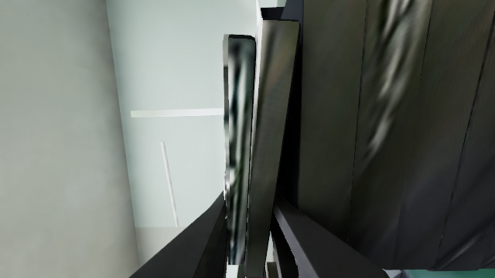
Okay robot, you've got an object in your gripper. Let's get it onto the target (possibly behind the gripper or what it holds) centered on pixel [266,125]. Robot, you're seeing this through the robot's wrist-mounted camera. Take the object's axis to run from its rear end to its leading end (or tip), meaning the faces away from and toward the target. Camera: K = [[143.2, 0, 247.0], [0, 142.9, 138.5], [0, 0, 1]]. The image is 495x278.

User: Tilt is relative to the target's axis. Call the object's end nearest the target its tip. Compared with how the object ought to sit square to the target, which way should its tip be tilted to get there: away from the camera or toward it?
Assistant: Toward it
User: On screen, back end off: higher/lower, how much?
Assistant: Higher, 3°
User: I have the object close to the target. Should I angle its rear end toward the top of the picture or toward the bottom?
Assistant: Bottom
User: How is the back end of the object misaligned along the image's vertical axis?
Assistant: Tilted up
